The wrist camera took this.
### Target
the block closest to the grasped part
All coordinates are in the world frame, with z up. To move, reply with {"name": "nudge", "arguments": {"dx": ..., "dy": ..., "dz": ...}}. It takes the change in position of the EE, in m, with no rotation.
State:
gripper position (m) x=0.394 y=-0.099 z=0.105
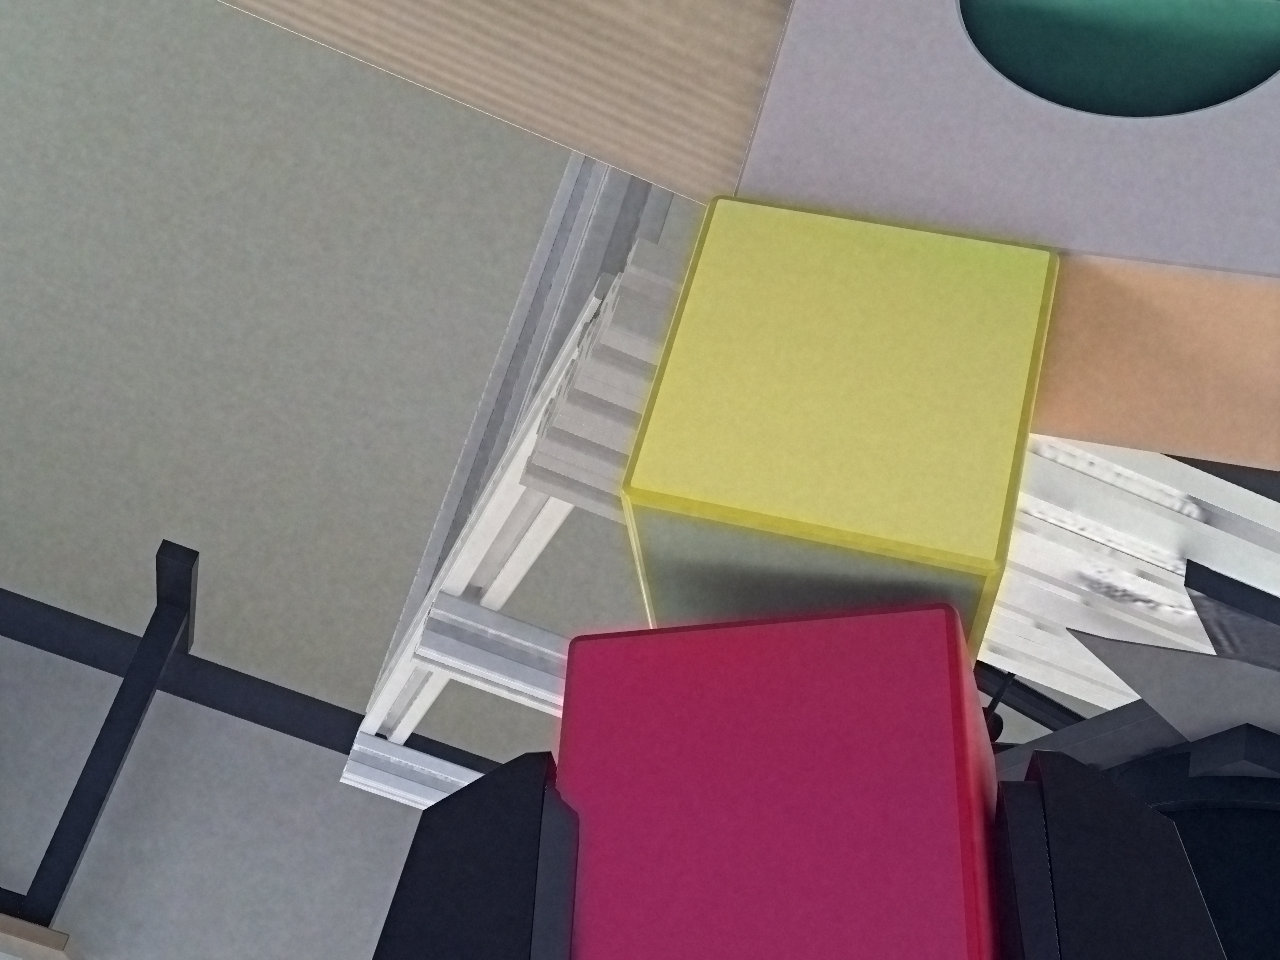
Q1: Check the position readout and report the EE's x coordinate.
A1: 0.394 m
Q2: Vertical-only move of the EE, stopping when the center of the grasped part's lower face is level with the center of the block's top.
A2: {"name": "nudge", "arguments": {"dx": 0.000, "dy": 0.000, "dz": -0.005}}
